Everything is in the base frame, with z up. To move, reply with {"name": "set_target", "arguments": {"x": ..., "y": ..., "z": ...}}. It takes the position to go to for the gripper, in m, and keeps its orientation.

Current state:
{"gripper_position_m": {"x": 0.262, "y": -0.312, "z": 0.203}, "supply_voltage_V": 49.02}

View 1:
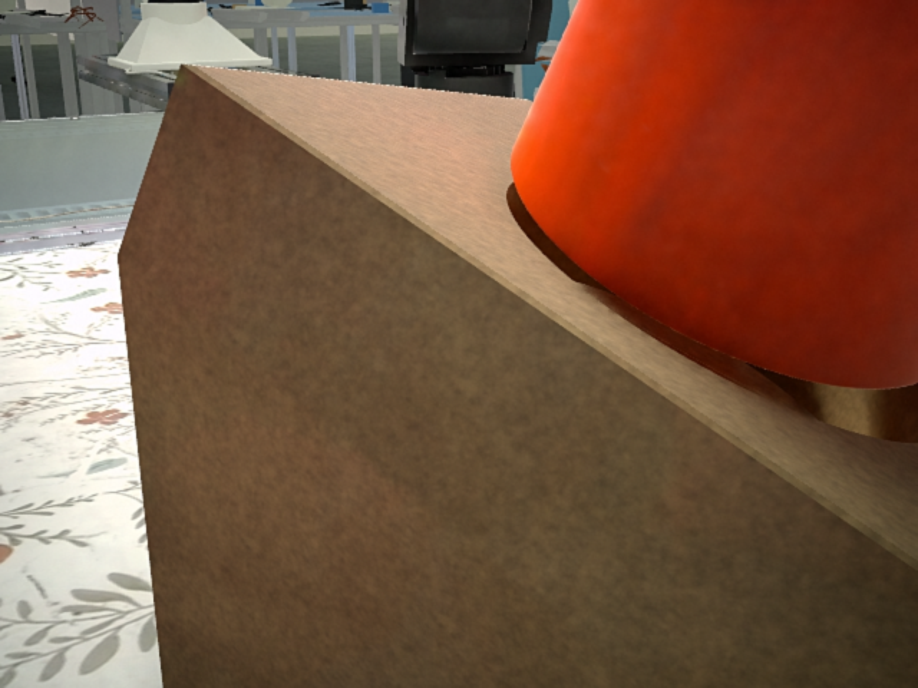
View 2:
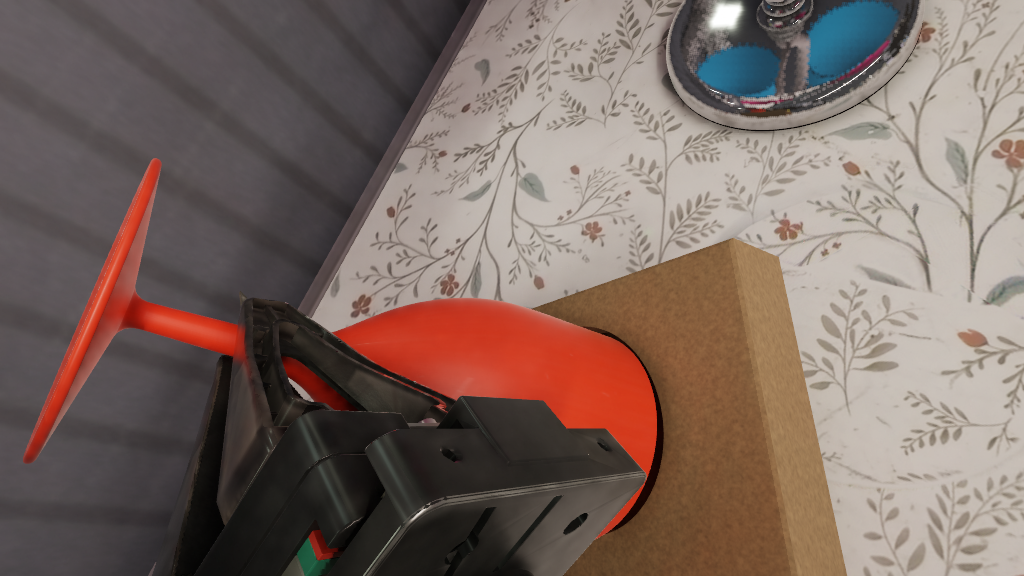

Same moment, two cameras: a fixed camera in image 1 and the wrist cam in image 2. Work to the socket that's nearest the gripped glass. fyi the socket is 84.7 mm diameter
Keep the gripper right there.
{"name": "set_target", "arguments": {"x": 0.262, "y": -0.312, "z": 0.203}}
